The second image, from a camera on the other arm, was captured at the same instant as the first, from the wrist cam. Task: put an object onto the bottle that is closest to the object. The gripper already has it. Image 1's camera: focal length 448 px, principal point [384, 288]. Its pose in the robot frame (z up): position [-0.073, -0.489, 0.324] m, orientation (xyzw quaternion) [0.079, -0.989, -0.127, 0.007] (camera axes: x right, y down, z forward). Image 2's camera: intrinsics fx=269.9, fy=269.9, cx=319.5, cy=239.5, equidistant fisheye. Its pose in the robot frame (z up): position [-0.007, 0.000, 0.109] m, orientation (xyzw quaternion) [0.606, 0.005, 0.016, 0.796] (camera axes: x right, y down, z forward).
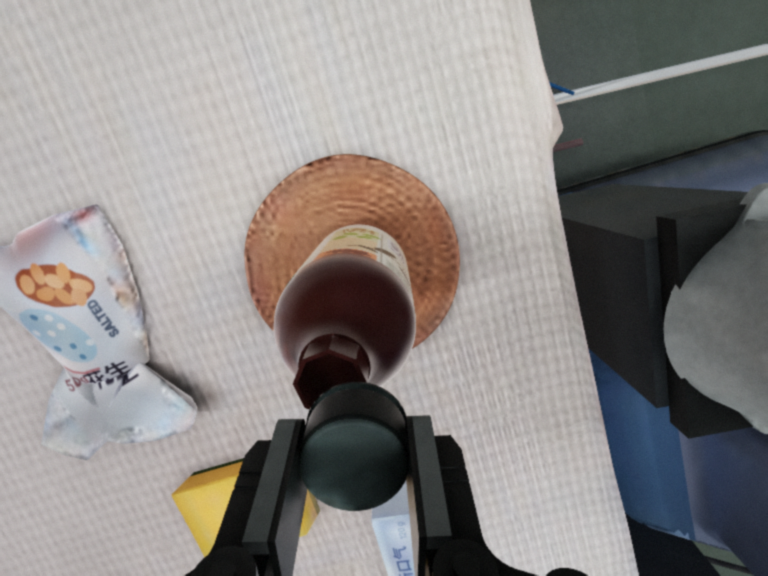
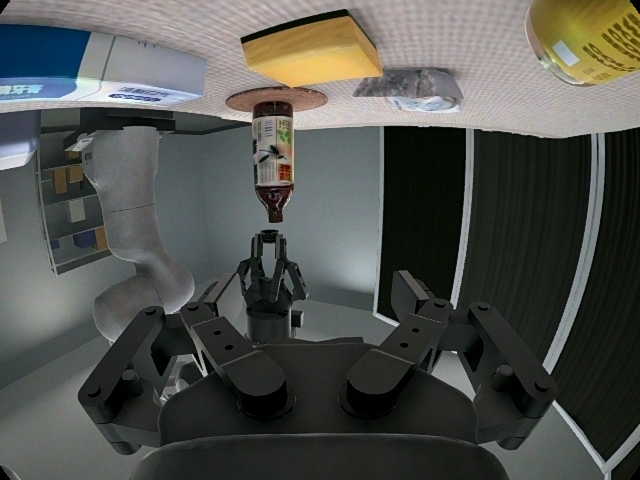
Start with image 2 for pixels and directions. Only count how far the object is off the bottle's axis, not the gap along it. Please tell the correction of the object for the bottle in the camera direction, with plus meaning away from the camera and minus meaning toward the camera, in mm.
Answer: +4 mm

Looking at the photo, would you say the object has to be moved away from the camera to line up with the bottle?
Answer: Yes

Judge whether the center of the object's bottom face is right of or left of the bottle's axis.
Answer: left

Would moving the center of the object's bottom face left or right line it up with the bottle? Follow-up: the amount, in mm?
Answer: 11 mm right
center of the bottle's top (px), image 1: [329, 384]
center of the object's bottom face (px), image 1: [357, 427]
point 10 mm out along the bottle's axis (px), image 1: [325, 399]
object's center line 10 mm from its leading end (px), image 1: [355, 448]
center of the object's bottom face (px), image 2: [269, 231]
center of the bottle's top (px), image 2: [275, 221]
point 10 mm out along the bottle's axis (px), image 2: [276, 227]
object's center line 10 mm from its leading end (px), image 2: [269, 237]
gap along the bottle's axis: 14 mm
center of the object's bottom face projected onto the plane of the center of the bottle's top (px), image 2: [268, 222]
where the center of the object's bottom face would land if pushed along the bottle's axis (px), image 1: [359, 403]

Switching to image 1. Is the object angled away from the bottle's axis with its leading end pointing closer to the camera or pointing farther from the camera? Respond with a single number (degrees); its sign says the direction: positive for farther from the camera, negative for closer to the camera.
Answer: -1
